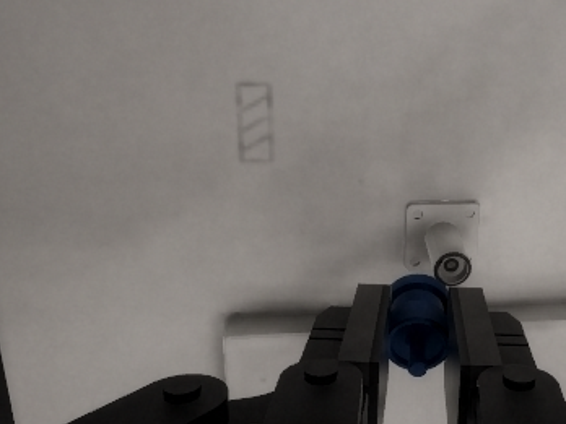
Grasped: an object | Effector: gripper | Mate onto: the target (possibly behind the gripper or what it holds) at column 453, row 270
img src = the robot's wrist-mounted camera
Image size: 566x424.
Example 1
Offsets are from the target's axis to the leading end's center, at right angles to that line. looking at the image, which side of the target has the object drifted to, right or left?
left
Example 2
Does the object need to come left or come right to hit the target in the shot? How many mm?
Right, 9 mm
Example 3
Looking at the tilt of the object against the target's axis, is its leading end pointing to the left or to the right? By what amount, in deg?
right, 8°
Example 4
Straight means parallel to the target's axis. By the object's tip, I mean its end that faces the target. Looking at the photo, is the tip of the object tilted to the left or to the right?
To the right.
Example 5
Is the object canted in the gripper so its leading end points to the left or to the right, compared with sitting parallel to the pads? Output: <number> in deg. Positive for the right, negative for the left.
0
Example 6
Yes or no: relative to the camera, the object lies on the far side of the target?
Yes
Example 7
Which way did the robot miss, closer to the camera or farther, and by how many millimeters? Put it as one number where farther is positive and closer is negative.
+4 mm
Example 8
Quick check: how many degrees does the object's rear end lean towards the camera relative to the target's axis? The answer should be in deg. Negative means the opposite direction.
-1
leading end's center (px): (417, 300)
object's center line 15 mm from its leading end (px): (416, 345)
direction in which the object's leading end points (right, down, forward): [-0.02, -0.41, 0.91]
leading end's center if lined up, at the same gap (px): (454, 274)
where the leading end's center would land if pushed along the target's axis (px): (416, 295)
